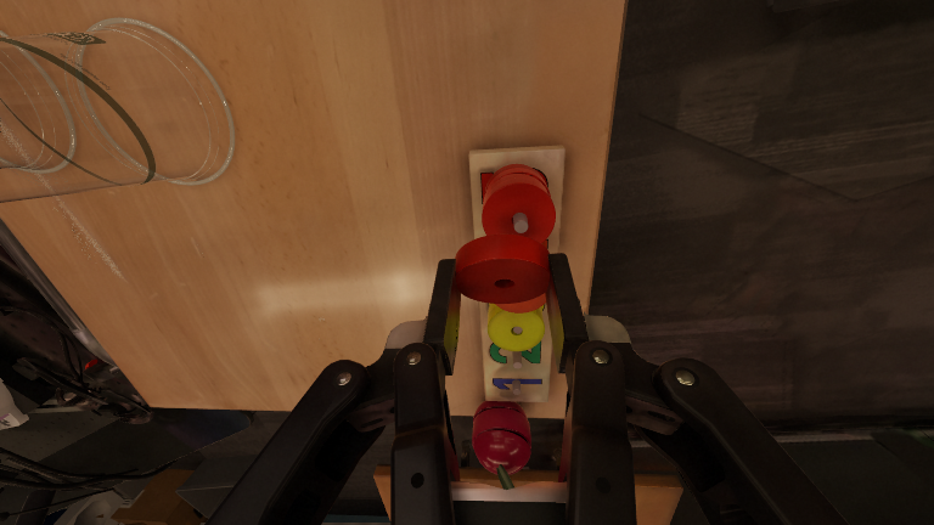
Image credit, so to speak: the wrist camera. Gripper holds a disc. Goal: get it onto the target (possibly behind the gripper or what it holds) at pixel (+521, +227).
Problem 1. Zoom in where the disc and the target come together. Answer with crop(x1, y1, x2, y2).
crop(420, 180, 590, 350)
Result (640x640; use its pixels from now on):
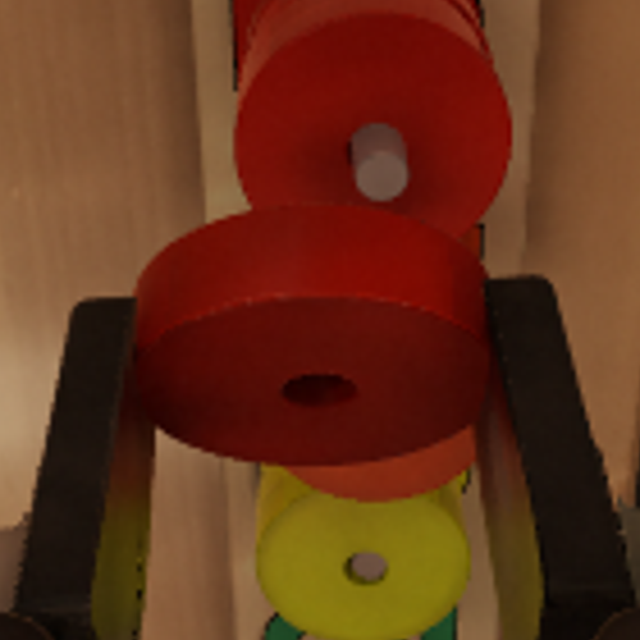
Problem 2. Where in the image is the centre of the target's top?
[382, 178]
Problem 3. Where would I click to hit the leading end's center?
[310, 305]
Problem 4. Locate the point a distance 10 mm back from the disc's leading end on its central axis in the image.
[312, 391]
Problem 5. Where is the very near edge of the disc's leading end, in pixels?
[292, 201]
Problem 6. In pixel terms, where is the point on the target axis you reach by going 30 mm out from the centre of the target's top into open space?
[398, 290]
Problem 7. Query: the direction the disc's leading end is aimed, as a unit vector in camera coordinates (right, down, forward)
[0.03, -0.86, 0.51]
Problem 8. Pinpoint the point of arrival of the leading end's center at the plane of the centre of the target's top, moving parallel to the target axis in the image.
[308, 177]
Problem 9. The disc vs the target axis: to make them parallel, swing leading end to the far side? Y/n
yes
